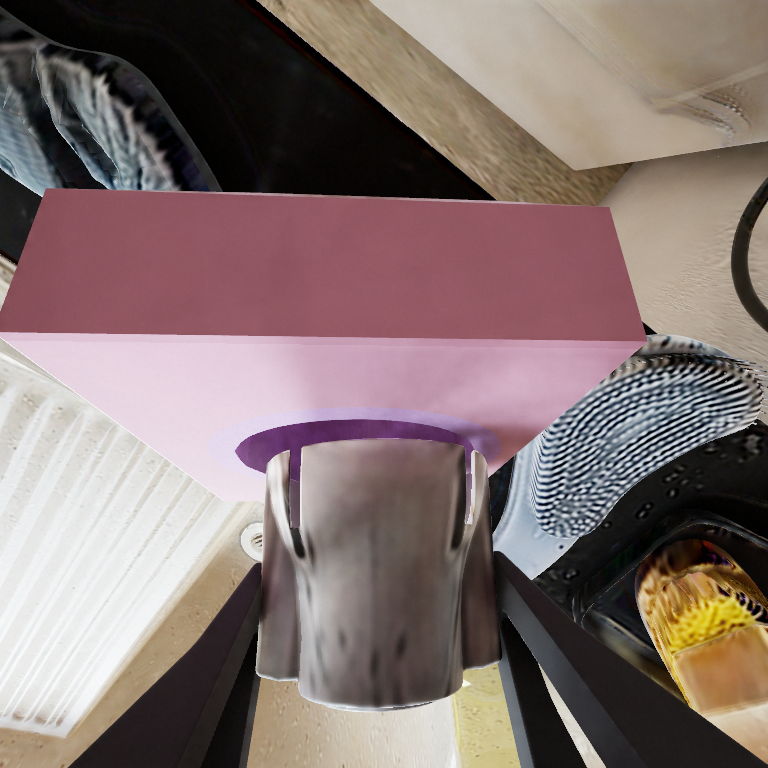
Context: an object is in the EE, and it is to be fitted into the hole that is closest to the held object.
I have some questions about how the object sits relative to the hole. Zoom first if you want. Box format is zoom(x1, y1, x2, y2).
zoom(60, 338, 490, 768)
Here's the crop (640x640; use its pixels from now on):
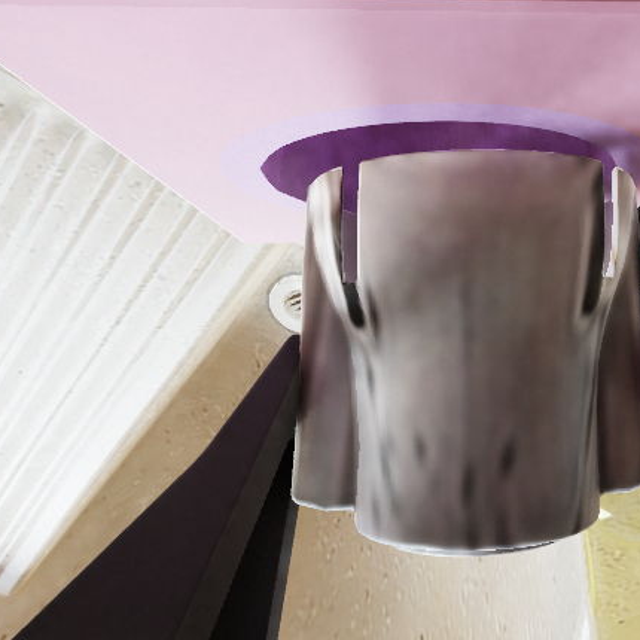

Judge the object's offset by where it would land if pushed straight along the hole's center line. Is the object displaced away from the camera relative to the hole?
Yes

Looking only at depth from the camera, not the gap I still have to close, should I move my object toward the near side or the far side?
Toward the near side.

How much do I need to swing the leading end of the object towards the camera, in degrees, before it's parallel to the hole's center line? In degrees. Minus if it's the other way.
-1

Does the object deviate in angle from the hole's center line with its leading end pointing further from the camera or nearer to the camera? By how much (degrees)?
Nearer, 1°

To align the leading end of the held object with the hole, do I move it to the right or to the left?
Left

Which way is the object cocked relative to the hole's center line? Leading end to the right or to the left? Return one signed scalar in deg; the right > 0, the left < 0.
-1

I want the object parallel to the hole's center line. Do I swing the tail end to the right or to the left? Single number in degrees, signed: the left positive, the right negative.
1

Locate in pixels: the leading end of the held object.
(473, 192)

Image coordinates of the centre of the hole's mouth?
(443, 181)

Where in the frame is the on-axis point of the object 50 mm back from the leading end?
(483, 480)

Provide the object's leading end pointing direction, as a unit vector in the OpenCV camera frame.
[-0.04, -0.92, 0.39]

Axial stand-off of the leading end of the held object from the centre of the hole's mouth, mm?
2 mm

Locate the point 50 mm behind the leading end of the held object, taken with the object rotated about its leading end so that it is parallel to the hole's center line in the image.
(477, 481)

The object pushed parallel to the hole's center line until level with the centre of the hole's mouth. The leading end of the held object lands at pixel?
(472, 184)
